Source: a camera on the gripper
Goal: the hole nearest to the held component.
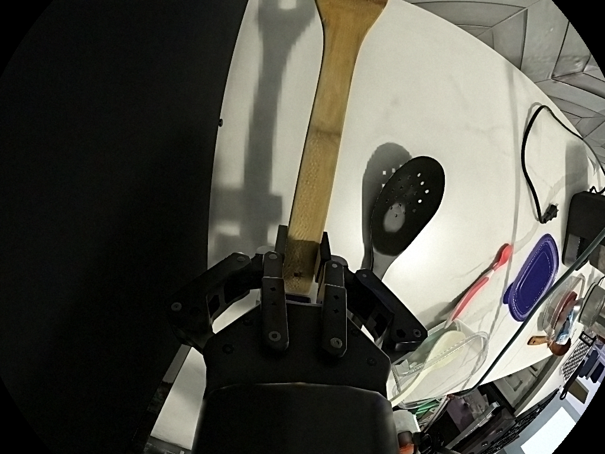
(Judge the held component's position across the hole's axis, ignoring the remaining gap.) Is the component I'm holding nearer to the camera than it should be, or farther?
It's farther than it should be.
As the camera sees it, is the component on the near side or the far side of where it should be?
the far side
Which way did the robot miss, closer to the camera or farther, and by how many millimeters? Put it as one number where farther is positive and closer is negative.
+8.7 mm
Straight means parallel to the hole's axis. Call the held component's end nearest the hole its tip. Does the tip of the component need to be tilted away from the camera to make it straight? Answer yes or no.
no
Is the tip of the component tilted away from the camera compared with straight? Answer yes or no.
yes
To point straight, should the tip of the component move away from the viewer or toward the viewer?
toward
